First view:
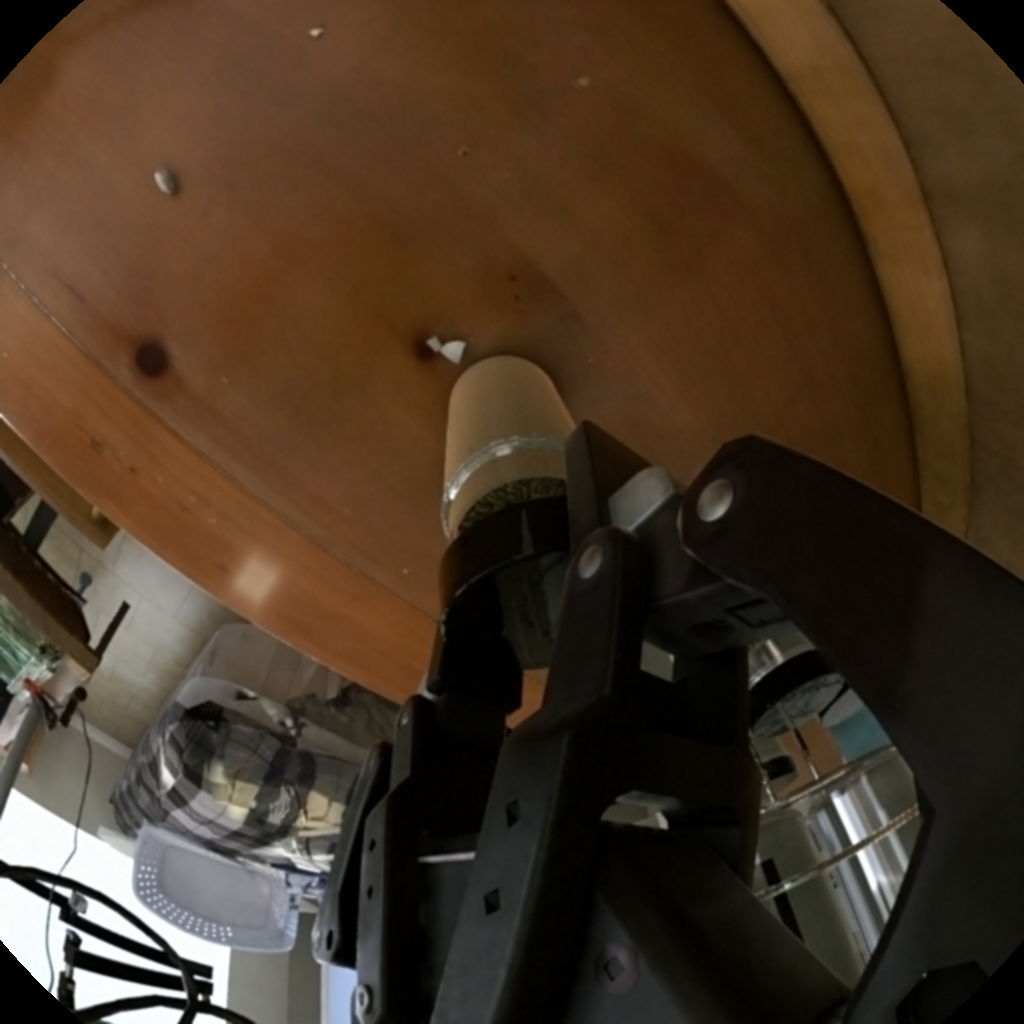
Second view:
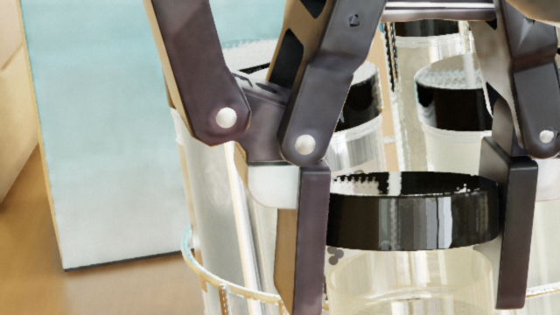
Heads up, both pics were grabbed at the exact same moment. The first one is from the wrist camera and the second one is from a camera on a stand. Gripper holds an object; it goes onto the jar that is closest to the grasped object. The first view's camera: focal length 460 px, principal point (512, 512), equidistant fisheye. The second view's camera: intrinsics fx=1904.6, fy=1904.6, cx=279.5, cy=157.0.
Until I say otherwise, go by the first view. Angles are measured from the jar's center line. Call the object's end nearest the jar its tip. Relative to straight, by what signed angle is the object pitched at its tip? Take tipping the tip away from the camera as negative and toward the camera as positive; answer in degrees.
+11°

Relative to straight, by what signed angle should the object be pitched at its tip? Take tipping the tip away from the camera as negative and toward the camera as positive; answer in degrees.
-11°

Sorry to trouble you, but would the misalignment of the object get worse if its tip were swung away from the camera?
No
